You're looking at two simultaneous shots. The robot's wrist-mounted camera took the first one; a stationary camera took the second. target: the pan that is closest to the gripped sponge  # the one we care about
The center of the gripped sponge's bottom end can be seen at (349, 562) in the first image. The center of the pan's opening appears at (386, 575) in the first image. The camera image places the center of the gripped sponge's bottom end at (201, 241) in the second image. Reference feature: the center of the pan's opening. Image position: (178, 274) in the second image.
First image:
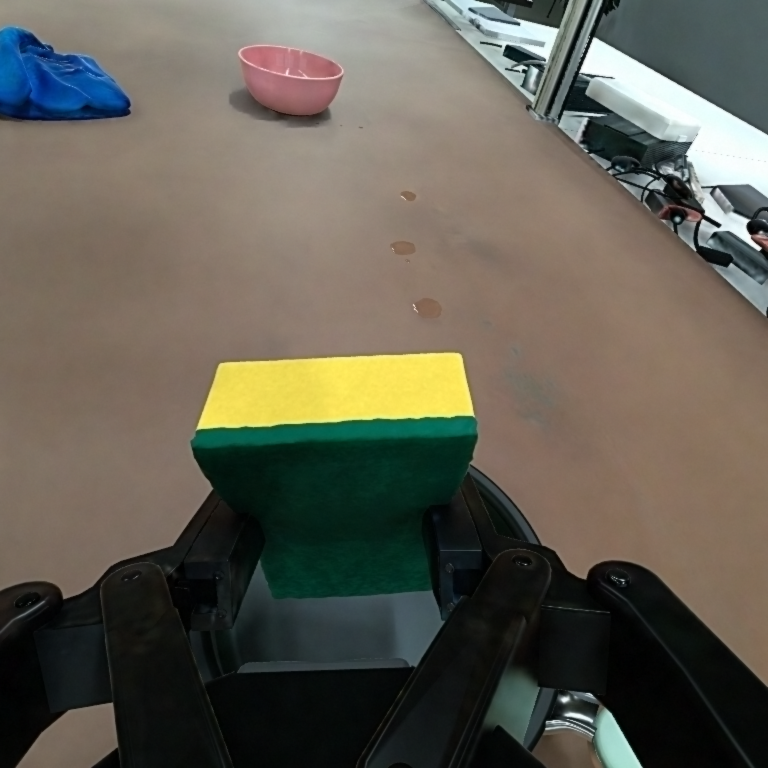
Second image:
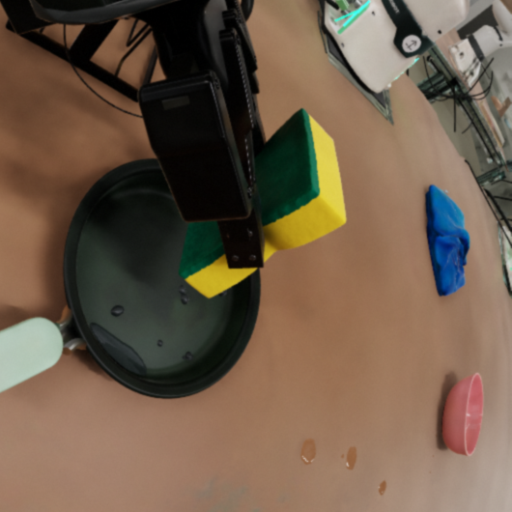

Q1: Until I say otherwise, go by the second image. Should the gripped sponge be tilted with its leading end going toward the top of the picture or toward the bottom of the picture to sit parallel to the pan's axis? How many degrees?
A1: Up, 9°
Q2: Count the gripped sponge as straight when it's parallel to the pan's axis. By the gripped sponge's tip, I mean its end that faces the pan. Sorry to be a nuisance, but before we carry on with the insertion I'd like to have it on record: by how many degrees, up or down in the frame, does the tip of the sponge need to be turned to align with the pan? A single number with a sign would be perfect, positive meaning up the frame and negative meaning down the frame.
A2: +9°
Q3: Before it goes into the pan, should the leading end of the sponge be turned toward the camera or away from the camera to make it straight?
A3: away
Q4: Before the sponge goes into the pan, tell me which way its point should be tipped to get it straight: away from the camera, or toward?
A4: Away
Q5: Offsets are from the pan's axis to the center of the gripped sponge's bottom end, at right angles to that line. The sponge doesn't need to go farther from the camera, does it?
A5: No, it doesn't.
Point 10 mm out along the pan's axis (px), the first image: (390, 566)
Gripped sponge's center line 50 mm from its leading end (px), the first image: (339, 498)
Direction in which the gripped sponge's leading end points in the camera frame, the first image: [0.02, 0.68, 0.73]
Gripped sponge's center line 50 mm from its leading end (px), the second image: (257, 204)
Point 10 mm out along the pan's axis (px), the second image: (187, 271)
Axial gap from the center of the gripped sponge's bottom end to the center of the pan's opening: 19 mm
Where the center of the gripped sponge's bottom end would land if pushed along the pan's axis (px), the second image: (184, 248)
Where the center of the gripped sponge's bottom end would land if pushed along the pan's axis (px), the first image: (343, 581)
